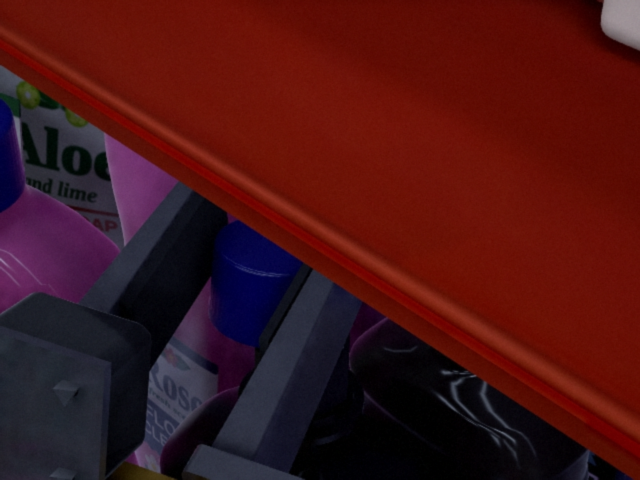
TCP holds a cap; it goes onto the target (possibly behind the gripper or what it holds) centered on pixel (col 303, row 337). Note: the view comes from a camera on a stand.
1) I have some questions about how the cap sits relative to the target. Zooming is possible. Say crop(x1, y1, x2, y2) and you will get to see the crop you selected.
crop(120, 160, 420, 460)
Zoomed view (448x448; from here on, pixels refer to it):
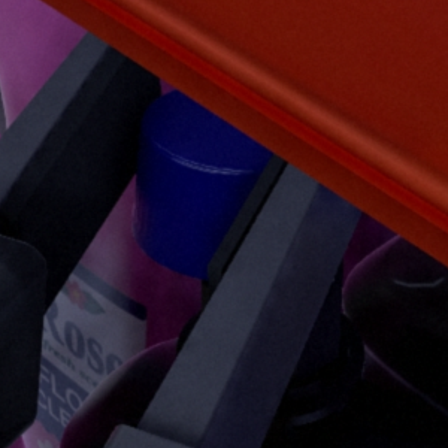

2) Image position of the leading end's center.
(224, 229)

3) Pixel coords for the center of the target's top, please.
(273, 265)

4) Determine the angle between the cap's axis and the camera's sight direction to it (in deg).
56°

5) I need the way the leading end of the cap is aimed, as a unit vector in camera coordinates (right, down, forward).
[-0.08, 0.86, 0.50]

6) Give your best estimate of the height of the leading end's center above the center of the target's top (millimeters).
4.2 mm

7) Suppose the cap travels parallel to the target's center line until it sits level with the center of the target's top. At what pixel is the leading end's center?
(224, 250)

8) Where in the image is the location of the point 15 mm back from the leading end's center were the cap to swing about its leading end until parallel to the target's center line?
(225, 151)

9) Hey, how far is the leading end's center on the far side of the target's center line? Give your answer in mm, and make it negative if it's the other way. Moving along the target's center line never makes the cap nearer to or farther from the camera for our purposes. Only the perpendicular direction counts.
3.4

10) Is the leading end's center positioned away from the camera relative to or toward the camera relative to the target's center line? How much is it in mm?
away, 3.4 mm

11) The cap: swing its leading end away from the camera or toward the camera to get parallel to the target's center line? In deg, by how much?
away, 6°

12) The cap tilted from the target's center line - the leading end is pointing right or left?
left

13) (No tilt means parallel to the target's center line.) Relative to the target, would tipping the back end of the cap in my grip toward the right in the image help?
No
